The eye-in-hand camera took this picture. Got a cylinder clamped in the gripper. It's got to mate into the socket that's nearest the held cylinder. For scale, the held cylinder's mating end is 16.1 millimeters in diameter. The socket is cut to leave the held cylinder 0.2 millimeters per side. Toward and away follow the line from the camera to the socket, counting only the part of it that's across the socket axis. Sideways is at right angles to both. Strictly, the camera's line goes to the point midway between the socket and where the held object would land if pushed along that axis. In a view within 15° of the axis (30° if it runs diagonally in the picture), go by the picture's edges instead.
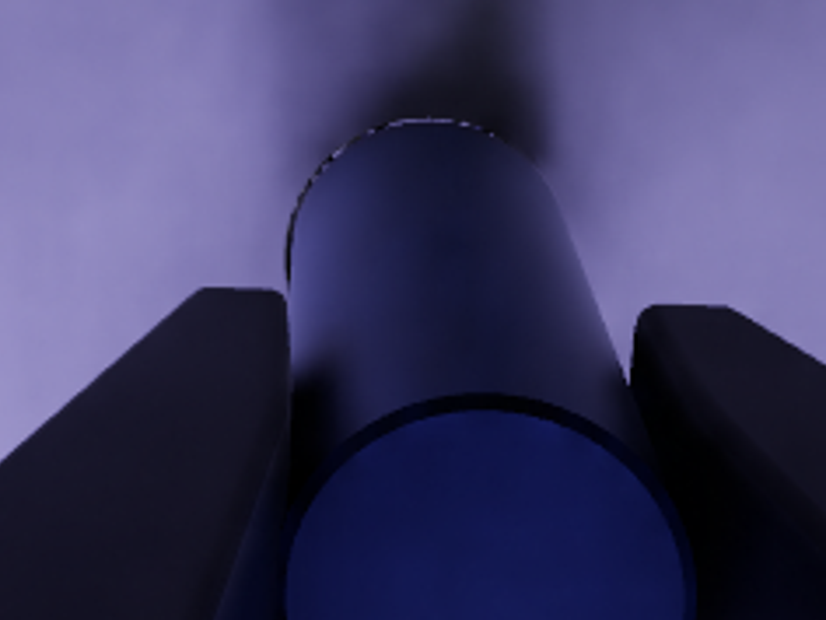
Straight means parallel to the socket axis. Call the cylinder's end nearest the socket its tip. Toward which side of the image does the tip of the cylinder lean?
Right
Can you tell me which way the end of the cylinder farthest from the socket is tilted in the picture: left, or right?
Left
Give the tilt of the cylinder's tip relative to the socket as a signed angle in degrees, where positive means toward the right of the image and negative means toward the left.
+6°
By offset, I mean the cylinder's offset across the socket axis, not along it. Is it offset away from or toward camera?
Toward
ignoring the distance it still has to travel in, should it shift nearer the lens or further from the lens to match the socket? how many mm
further from the lens, 1.5 mm
